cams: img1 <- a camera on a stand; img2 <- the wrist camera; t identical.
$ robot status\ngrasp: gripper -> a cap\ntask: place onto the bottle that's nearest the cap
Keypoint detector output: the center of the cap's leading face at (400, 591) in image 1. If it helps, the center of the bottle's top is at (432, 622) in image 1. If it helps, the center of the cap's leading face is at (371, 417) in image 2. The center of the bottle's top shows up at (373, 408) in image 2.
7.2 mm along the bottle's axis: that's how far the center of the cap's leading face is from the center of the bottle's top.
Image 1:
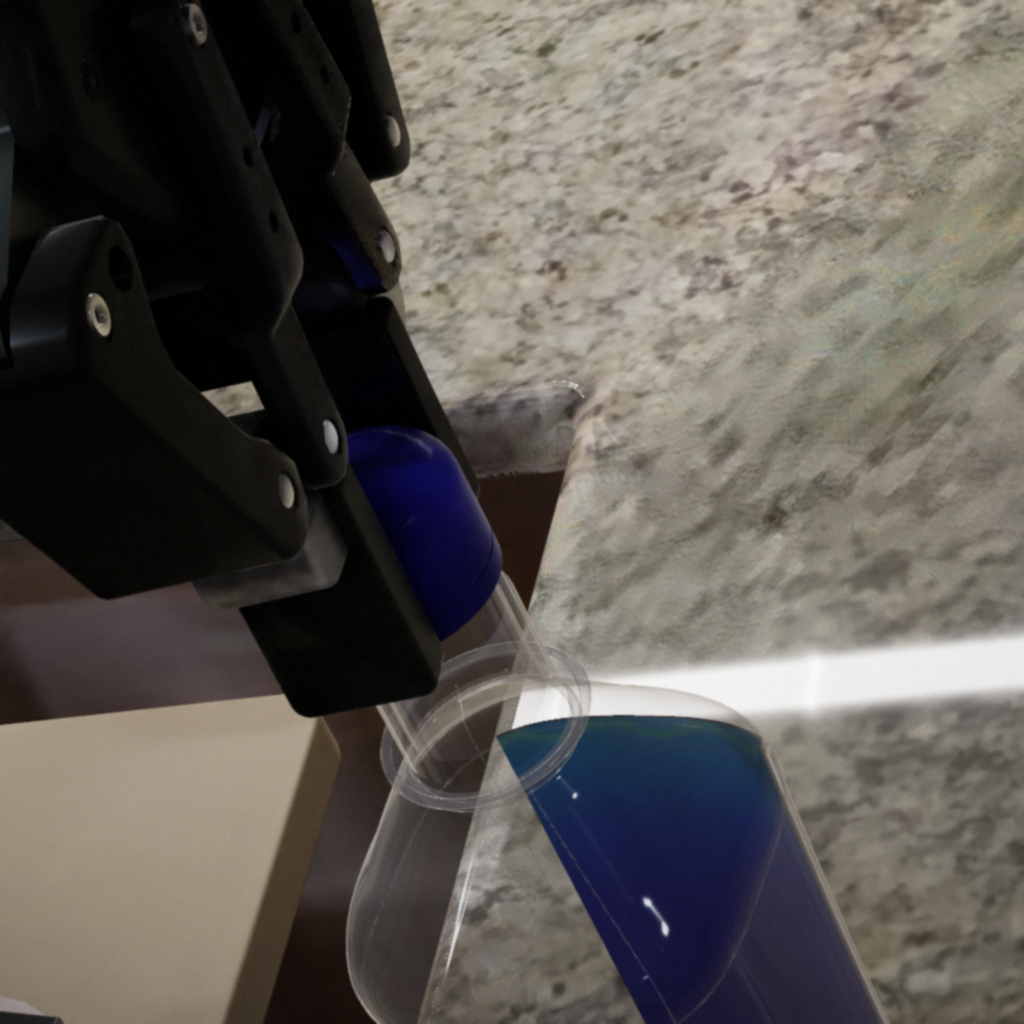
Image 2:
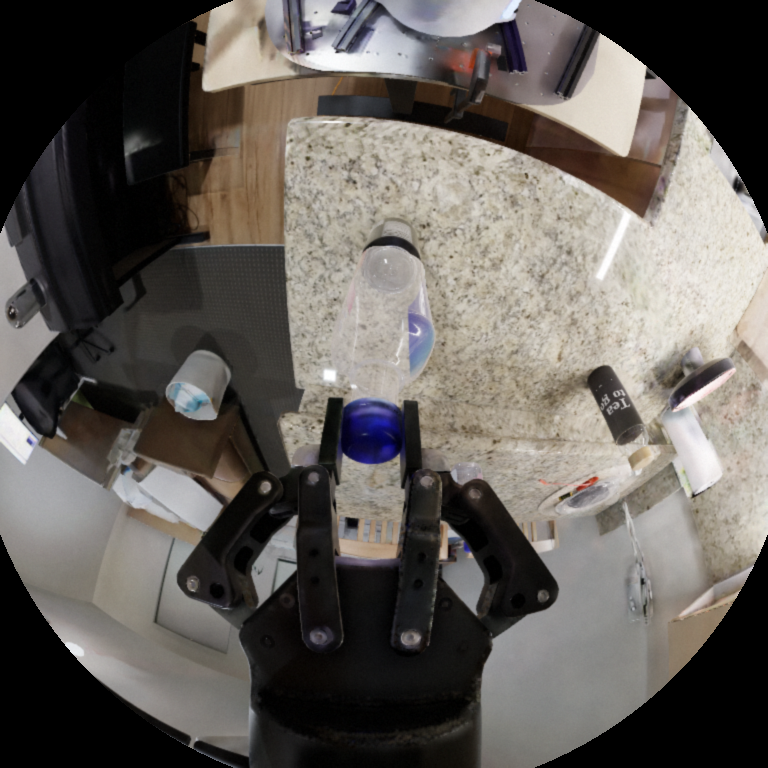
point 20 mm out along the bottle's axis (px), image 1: (381, 521)
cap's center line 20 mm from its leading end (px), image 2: (370, 451)
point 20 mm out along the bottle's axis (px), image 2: (370, 441)
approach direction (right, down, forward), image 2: [0.06, -0.71, 0.70]
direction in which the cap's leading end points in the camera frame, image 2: [0.00, -0.71, 0.70]
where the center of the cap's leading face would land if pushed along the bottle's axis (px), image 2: (373, 406)
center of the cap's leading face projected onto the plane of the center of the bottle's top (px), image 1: (418, 627)
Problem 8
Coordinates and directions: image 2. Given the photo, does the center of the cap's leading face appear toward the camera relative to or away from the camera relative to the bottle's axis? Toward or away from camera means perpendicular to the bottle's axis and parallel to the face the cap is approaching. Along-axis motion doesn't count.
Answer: toward
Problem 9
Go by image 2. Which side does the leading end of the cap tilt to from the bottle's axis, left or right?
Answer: left
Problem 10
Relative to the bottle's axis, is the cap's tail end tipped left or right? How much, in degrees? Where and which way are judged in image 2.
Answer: right, 3 degrees
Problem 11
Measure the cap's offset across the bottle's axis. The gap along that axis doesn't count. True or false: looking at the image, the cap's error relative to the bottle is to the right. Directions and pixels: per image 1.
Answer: False
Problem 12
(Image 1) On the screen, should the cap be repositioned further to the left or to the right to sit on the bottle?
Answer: It should be repositioned further to the right.
